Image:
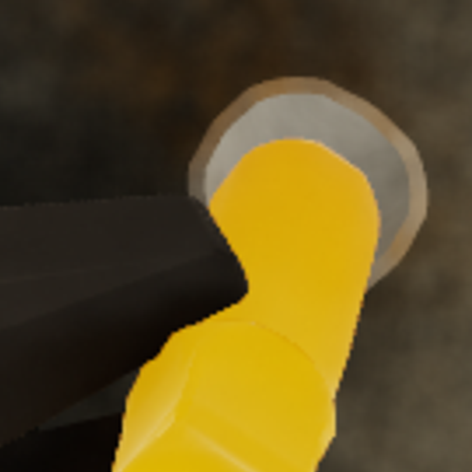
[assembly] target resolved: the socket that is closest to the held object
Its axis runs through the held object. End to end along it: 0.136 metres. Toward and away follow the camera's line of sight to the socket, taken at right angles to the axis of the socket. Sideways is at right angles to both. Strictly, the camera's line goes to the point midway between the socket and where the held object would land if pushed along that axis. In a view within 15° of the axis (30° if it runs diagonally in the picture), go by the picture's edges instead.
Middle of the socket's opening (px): (307, 190)
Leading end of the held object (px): (300, 203)
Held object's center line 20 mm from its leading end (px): (258, 333)
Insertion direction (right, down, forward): [0.10, -0.36, 0.93]
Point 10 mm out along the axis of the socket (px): (279, 246)
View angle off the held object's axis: 26°
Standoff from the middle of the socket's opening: 1.8 mm
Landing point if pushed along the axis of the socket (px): (305, 192)
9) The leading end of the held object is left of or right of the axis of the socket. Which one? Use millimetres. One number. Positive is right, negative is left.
-0.1
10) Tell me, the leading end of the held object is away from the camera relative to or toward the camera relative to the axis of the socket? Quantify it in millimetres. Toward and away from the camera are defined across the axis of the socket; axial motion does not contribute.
0.2 mm away
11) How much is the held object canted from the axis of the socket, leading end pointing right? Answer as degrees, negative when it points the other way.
-4
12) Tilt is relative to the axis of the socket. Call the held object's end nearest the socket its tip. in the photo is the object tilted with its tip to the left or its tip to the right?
left
